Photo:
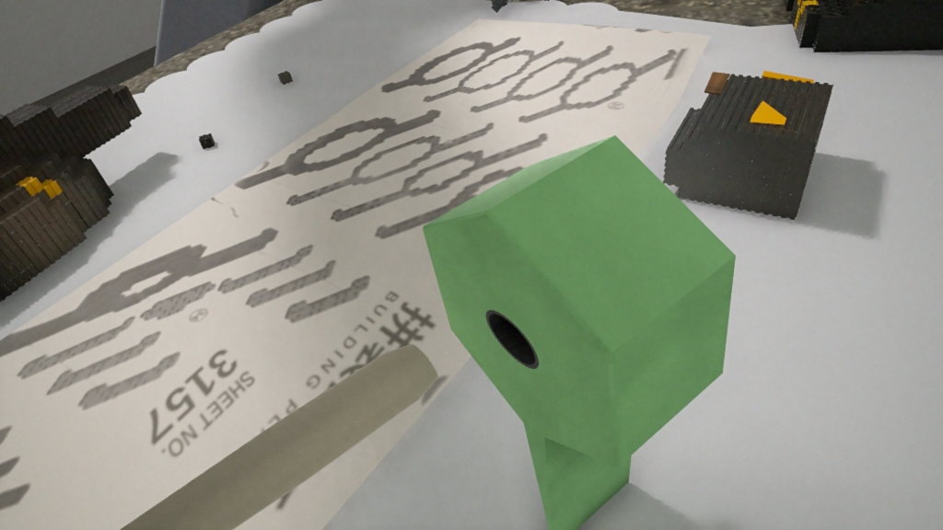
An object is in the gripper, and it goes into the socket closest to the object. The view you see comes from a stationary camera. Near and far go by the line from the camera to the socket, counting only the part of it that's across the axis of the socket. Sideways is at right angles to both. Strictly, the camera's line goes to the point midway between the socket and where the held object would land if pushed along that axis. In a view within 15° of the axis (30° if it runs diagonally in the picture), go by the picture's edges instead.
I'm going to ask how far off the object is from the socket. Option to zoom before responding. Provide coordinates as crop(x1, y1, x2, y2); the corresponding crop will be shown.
crop(190, 140, 580, 530)
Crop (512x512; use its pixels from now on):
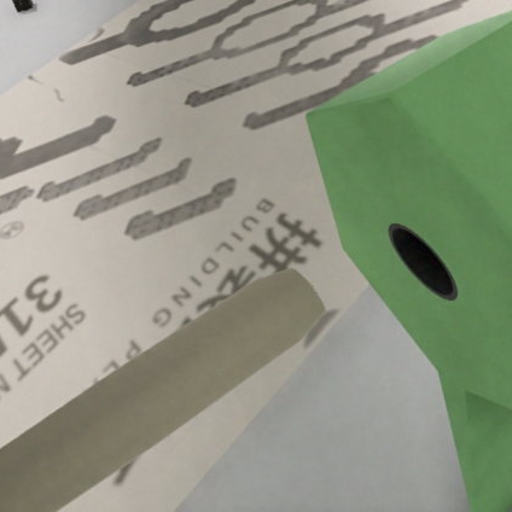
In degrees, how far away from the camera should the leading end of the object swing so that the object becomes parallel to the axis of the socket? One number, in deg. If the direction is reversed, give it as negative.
1
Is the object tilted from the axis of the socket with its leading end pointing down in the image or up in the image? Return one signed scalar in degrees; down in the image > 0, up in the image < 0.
0
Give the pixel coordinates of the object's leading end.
(313, 285)
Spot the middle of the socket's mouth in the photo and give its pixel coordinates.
(421, 261)
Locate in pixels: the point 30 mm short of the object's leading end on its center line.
(119, 418)
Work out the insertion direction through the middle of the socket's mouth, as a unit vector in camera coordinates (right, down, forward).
[0.78, -0.49, 0.39]
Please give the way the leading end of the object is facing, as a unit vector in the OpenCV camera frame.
[0.78, -0.50, 0.38]
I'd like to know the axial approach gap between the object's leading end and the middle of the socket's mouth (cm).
1.56 cm
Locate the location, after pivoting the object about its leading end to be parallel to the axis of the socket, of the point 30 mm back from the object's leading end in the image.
(118, 417)
